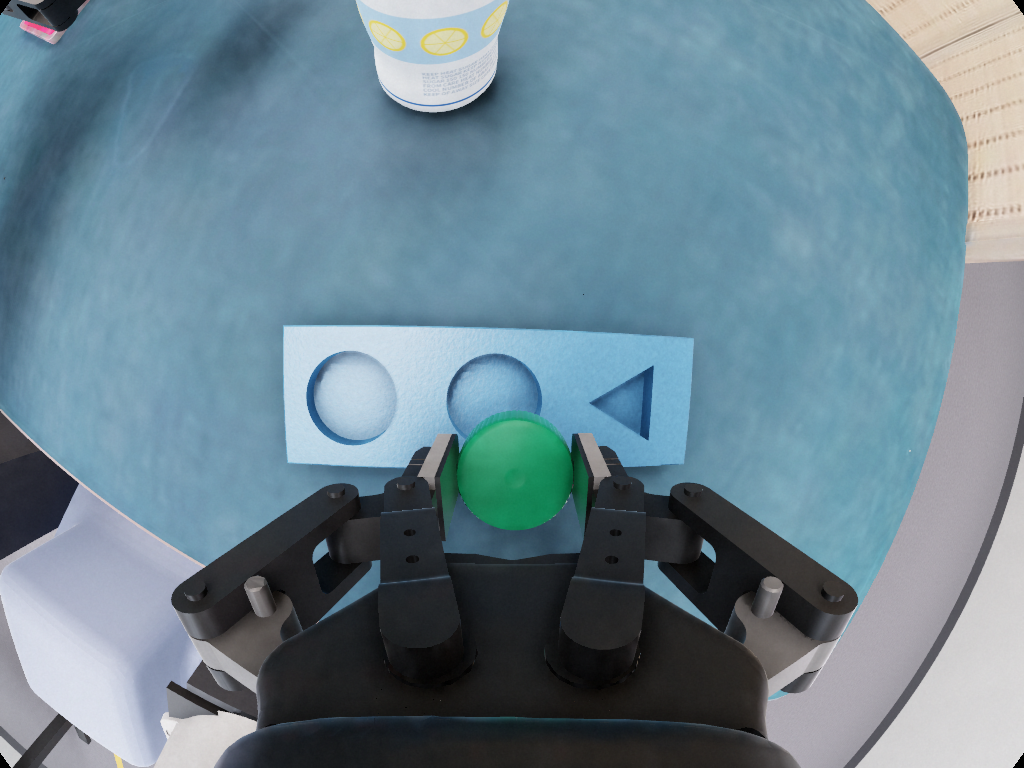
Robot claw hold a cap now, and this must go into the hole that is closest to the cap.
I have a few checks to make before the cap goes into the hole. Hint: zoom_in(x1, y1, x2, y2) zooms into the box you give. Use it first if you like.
zoom_in(310, 240, 640, 570)
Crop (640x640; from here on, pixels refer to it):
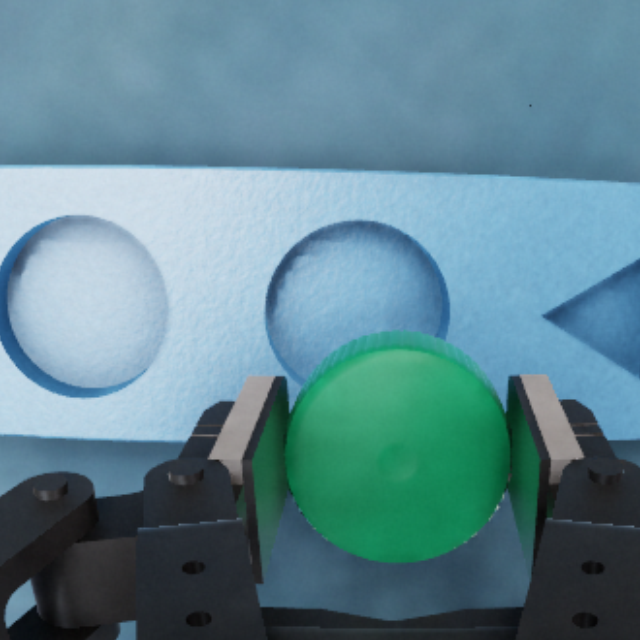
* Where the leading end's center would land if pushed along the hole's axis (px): (380, 395)
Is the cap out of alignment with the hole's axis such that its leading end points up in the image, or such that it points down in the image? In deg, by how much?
Down, 0.7 deg
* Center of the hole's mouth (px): (358, 313)
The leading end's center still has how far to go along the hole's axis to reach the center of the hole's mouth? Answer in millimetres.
Unclear when looking along the axis: probably 19 to 39 mm. A side view would settle it.
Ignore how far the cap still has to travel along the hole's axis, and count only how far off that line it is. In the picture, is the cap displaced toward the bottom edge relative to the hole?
Yes
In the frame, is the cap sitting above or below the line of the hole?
Below
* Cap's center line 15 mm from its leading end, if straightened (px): (408, 458)
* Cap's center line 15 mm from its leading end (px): (397, 458)
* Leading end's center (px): (398, 435)
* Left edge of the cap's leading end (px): (291, 434)
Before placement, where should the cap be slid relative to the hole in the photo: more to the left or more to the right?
It should be slid more to the left.
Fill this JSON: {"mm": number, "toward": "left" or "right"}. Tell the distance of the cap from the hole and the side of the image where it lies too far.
{"mm": 5.0, "toward": "right"}
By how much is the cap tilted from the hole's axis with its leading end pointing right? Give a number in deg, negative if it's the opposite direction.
7.5
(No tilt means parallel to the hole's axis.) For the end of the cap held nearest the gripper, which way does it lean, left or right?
left
